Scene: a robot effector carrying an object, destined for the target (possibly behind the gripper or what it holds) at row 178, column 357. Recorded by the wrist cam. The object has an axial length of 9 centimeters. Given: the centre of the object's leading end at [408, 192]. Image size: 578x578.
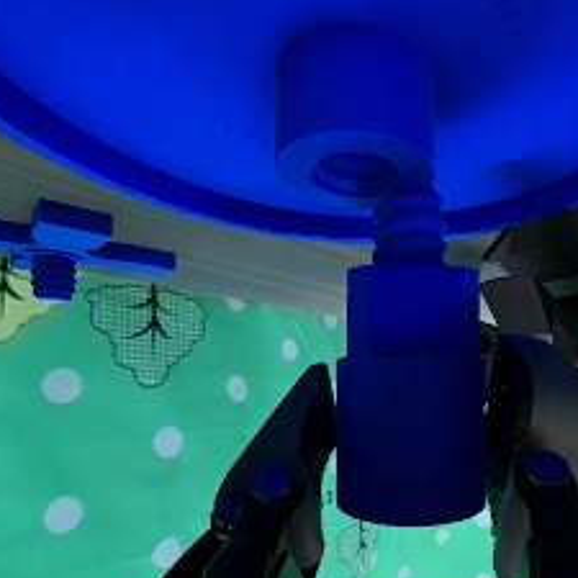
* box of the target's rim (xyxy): [310, 153, 403, 198]
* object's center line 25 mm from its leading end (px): [409, 276]
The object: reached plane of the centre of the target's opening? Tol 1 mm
yes
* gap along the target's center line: 1 mm
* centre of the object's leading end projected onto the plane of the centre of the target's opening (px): [408, 190]
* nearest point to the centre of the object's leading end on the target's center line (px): [357, 180]
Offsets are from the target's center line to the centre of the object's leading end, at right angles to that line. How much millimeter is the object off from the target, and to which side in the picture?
15 mm to the right
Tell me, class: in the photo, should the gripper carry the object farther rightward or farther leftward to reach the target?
It should carry it farther leftward.
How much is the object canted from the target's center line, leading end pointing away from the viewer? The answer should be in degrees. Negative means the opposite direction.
-1
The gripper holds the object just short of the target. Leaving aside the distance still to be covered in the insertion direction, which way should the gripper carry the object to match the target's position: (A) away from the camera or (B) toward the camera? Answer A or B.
B
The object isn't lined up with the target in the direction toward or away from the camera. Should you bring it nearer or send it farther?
Nearer
